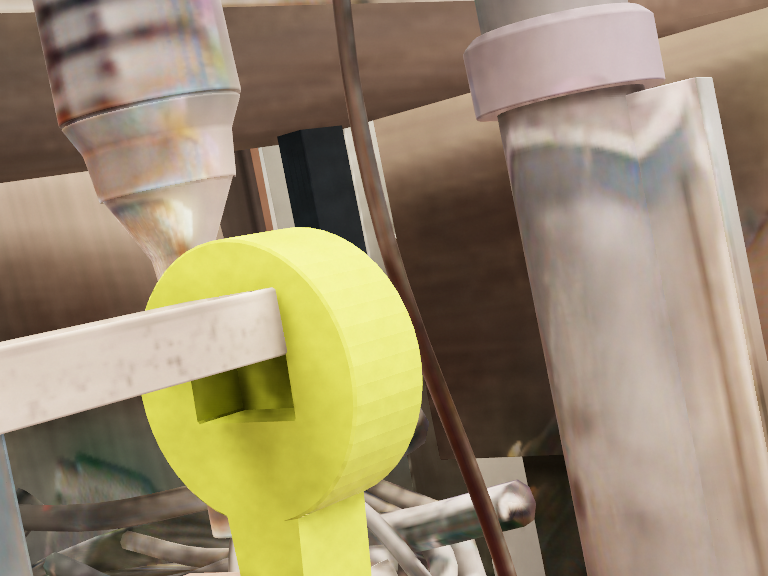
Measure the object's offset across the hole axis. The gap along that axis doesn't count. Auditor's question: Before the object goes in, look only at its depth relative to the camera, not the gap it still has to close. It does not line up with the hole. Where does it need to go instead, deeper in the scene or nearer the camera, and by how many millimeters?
Deeper in the scene, 3.6 mm
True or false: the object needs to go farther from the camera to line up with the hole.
True
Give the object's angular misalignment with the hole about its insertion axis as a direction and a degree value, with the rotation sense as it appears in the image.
anticlockwise 3 deg
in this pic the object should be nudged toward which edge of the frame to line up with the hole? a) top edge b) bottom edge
b
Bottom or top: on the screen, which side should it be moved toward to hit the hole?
bottom
